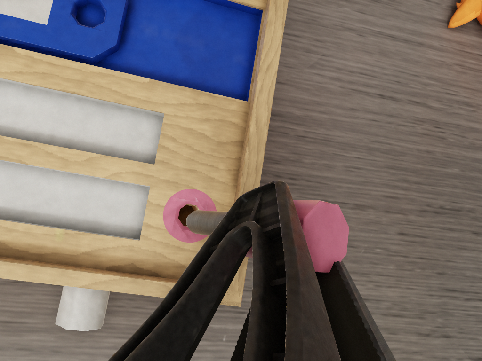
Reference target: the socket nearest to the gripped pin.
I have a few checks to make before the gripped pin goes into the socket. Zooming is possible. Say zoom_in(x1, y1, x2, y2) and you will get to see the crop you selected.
zoom_in(140, 170, 240, 270)
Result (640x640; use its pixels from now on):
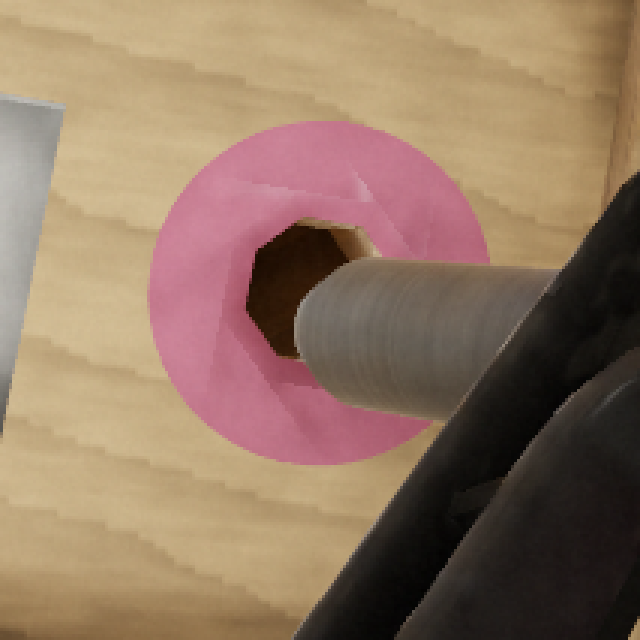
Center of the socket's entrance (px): (323, 291)
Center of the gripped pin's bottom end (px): (334, 327)
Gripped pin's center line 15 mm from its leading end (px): (481, 345)
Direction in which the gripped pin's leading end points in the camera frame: [-0.59, 0.03, 0.81]

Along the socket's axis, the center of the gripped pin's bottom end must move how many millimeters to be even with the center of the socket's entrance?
Unclear from nearly end-on: roughly 19 to 35 mm. A side view would settle it.
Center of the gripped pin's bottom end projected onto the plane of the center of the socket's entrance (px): (305, 322)
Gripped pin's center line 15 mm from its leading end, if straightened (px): (359, 332)

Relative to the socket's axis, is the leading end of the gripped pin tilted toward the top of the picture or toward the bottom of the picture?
Up

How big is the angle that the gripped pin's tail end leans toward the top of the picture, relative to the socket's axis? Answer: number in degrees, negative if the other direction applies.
-3

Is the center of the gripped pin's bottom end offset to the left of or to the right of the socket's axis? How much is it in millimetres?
Left, 1.1 mm

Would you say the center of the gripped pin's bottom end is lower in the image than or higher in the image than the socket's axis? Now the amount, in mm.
Lower, 1.9 mm

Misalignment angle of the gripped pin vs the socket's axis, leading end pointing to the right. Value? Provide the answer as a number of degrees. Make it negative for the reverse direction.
-24
